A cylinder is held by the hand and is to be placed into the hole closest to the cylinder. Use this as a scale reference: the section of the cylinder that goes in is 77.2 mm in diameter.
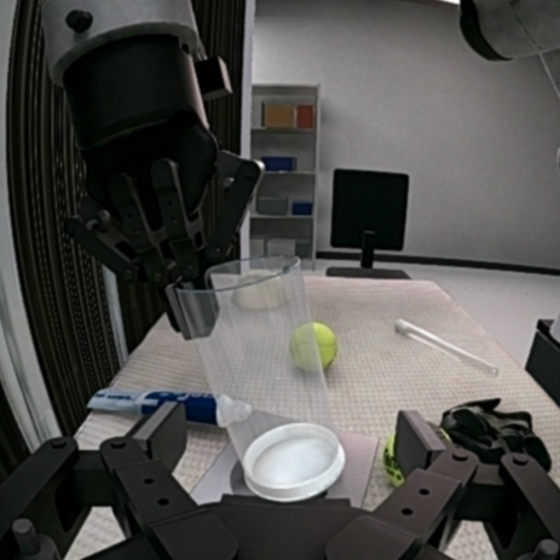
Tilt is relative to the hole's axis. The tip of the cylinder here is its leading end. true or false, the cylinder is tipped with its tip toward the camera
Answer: true

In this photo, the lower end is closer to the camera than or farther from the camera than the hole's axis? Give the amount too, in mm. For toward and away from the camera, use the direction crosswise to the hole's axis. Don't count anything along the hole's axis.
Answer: closer, 1.2 mm

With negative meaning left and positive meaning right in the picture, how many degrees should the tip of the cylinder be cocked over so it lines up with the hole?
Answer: -13.9°

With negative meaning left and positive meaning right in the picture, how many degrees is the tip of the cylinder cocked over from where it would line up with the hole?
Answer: 13.9°

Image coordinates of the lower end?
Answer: [294, 465]

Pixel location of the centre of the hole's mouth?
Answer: [280, 477]

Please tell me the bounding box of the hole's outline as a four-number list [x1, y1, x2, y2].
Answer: [229, 444, 330, 517]

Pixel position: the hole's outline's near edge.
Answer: [278, 517]

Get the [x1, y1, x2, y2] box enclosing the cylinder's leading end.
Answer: [245, 433, 344, 503]

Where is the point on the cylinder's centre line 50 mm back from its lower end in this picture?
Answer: [278, 413]

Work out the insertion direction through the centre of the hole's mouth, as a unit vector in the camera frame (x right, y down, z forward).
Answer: [-0.02, 0.92, 0.38]

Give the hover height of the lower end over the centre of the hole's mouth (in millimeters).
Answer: 16.0 mm

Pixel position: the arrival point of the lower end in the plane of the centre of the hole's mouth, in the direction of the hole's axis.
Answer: [293, 479]
